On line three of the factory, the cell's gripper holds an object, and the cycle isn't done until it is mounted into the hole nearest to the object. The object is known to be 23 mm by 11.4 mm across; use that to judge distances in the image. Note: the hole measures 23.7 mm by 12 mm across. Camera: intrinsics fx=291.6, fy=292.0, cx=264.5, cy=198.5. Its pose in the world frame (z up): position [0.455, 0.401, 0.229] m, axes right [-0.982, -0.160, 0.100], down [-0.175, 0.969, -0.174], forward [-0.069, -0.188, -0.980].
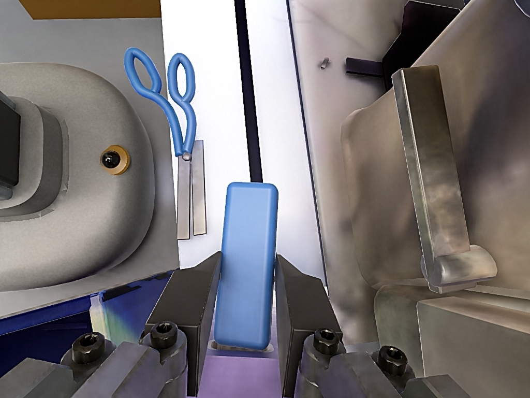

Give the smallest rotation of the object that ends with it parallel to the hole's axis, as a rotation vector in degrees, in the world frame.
[-1, 0, 0]
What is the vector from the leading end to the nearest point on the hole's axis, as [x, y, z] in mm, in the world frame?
[0.6, 0.1, -2.0]
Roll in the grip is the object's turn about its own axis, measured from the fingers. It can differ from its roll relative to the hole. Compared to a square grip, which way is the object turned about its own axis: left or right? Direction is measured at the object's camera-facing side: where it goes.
left
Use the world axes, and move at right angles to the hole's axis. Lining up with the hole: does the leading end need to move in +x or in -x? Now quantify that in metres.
+x, 0.0006 m
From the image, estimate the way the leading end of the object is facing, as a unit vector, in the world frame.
[-0.09, 1.00, 0.02]
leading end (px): [241, 346]
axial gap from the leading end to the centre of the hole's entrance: 0.0003 m
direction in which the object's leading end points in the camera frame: [-0.07, 0.98, -0.20]
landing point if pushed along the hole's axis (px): [241, 347]
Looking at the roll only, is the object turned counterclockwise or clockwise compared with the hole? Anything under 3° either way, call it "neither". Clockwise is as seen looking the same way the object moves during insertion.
clockwise
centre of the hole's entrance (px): [240, 345]
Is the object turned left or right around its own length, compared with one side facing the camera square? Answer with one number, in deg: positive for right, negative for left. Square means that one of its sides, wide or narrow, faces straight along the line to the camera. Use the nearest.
-12
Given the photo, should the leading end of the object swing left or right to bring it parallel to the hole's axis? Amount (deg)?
0°
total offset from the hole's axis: 0.0021 m
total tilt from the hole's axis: 1°
